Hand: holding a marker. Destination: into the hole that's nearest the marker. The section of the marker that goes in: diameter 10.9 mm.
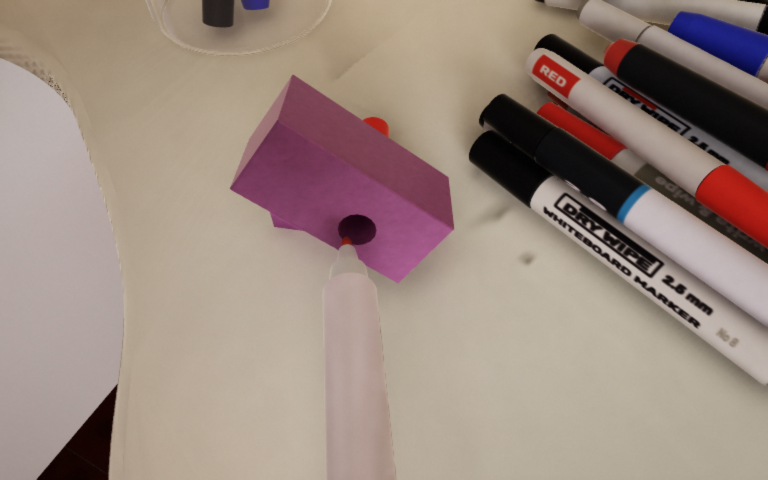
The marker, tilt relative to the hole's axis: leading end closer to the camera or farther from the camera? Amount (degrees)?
Closer, 1°
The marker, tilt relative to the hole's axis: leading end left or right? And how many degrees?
Left, 6°
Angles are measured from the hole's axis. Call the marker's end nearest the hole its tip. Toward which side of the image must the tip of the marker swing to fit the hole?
Right
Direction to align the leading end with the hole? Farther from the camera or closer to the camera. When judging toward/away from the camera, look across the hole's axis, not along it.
Closer
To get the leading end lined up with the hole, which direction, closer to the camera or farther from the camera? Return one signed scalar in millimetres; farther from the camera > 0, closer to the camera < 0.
-0.6
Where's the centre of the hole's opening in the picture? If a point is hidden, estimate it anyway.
(357, 230)
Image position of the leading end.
(346, 237)
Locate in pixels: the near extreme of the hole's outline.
(358, 214)
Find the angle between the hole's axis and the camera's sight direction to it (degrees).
38°
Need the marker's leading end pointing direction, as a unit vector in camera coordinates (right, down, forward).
[-0.09, -0.64, 0.76]
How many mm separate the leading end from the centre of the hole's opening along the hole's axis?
3.6 mm
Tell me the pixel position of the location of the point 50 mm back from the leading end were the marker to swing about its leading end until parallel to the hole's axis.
(332, 365)
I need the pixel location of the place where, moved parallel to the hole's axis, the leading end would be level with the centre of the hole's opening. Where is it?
(347, 230)
